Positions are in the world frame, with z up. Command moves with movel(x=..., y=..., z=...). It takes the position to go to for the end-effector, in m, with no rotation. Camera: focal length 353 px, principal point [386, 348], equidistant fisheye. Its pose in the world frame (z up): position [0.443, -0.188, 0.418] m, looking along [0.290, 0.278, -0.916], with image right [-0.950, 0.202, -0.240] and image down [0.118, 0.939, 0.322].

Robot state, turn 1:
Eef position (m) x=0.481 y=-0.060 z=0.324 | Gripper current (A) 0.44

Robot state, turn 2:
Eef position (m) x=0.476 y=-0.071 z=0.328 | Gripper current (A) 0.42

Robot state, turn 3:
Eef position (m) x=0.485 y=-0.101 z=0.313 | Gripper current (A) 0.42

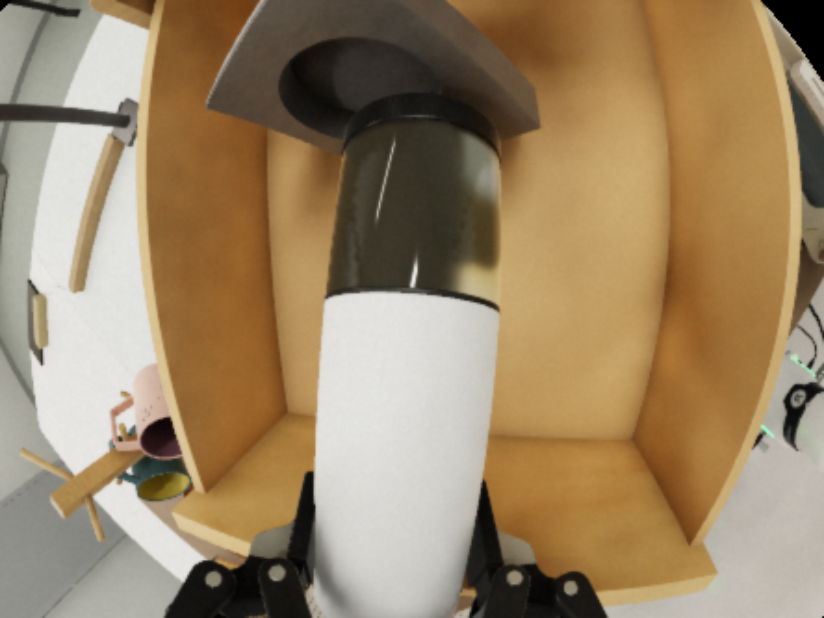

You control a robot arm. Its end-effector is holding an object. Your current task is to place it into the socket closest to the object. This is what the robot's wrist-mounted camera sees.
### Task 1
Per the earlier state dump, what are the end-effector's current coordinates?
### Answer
x=0.485 y=-0.101 z=0.313
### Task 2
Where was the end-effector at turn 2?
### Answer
x=0.476 y=-0.071 z=0.328
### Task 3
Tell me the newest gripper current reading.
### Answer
0.42 A
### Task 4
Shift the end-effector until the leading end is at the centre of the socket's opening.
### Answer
movel(x=0.503, y=-0.122, z=0.327)
